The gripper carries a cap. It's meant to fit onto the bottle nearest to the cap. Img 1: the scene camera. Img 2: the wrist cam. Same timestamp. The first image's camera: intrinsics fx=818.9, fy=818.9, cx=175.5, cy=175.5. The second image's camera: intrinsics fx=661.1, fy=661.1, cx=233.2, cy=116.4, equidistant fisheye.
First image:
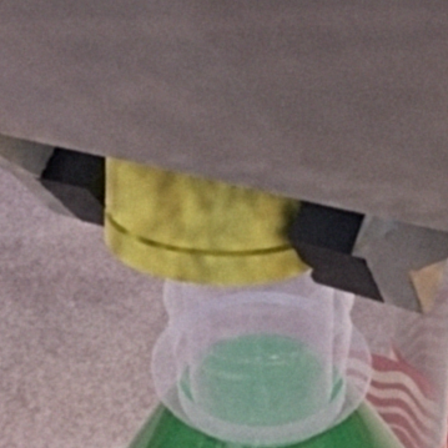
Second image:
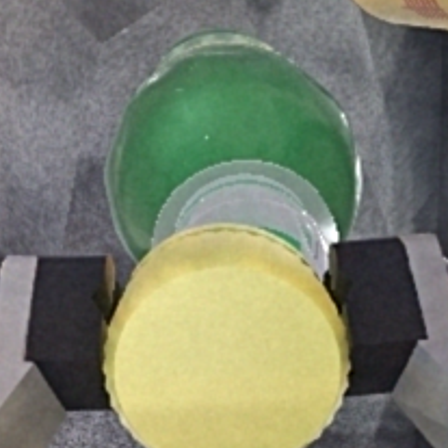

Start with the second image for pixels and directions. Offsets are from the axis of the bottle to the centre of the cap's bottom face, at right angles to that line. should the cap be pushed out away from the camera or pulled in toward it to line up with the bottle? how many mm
pulled in toward the camera, 2.7 mm

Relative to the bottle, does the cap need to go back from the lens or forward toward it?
Forward toward the lens, 2.7 mm.

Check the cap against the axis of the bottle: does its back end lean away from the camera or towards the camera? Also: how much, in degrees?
towards, 10°

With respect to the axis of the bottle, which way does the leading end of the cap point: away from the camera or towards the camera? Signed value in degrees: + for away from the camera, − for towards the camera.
10

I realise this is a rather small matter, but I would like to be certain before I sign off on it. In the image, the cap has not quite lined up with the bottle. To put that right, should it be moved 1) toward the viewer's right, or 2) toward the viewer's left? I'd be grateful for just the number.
1

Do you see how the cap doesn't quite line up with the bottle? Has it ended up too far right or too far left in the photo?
It's ended up too far left.

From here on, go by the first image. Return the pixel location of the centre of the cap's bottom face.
(216, 235)

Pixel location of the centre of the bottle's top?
(256, 261)

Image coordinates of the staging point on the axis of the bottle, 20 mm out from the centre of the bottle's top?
(251, 132)

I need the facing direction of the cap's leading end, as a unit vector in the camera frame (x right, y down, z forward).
[-0.02, 0.95, 0.32]

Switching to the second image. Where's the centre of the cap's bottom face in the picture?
(224, 326)

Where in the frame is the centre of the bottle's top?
(252, 293)

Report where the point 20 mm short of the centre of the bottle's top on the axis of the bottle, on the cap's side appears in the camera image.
(263, 360)

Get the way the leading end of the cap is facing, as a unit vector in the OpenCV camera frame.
[-0.03, 0.00, 1.00]

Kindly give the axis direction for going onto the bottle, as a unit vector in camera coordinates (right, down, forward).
[-0.04, -0.17, 0.98]

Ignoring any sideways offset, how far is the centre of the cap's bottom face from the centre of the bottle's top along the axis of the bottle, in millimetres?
4.7 mm

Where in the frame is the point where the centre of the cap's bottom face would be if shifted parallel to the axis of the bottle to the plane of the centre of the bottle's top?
(223, 312)

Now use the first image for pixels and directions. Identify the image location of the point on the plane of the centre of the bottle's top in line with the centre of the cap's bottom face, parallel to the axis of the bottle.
(218, 263)

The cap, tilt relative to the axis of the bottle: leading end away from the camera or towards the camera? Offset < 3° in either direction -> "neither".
towards

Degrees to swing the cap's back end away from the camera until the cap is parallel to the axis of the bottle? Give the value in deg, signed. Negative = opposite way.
-9
